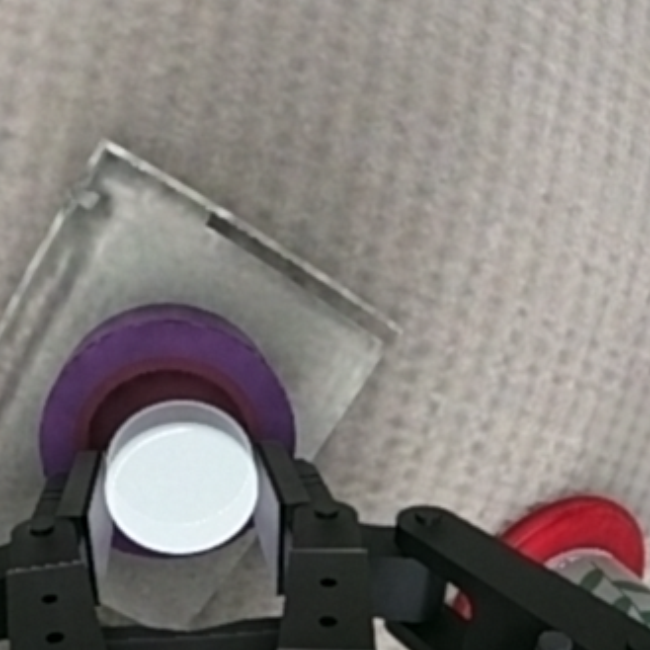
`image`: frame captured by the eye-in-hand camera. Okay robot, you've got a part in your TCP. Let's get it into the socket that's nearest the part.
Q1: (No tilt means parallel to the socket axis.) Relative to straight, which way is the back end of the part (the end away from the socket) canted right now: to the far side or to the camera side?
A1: Far side
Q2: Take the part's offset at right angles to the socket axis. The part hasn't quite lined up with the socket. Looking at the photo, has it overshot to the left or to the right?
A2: It has overshot to the right.
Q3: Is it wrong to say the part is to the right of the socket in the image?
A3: No
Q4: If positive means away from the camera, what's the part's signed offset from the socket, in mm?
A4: +3 mm
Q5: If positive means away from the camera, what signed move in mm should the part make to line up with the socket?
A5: -3 mm
